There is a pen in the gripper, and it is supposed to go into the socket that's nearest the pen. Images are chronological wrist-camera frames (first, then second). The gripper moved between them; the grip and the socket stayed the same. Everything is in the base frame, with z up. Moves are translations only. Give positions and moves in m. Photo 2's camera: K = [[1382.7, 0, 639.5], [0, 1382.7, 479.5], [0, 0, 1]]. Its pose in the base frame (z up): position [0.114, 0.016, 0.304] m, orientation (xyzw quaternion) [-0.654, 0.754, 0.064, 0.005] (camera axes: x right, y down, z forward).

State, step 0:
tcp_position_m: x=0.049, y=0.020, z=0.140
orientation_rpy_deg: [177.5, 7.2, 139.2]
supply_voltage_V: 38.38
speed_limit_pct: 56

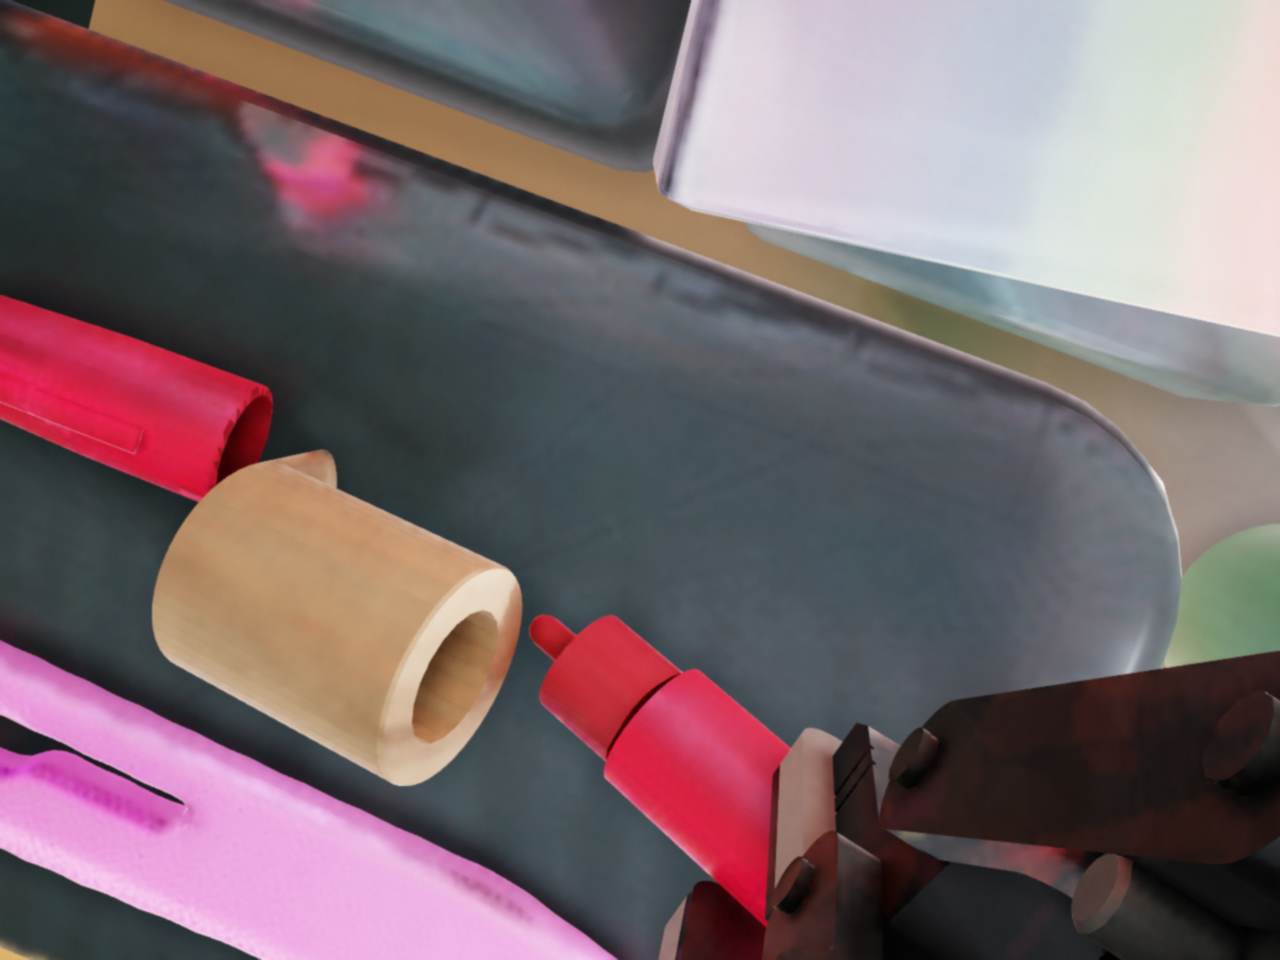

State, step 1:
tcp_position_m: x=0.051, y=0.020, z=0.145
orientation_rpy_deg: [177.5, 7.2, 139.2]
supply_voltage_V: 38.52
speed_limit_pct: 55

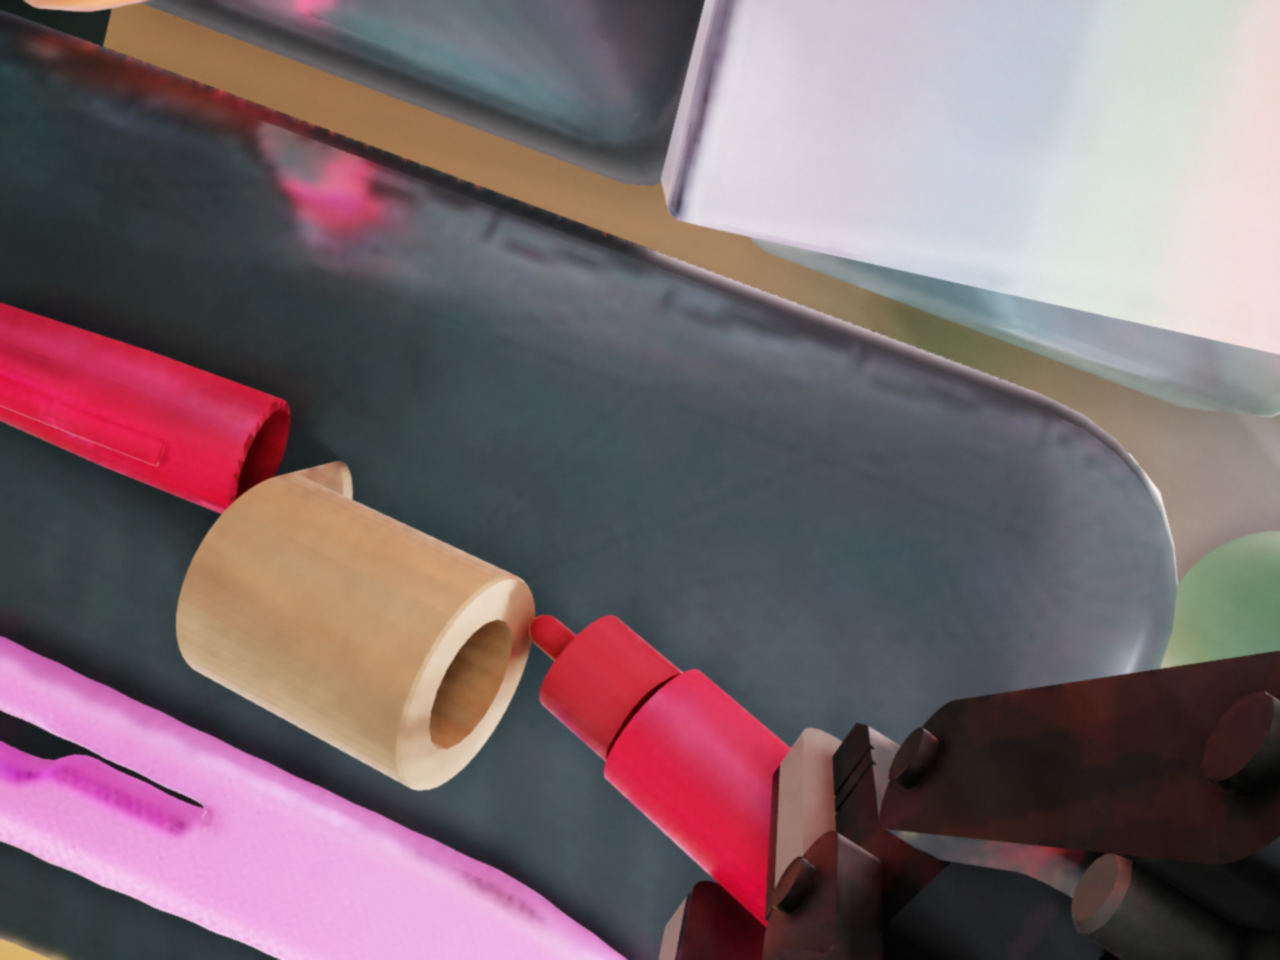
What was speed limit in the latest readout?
55%
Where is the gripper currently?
x=0.051, y=0.020, z=0.145
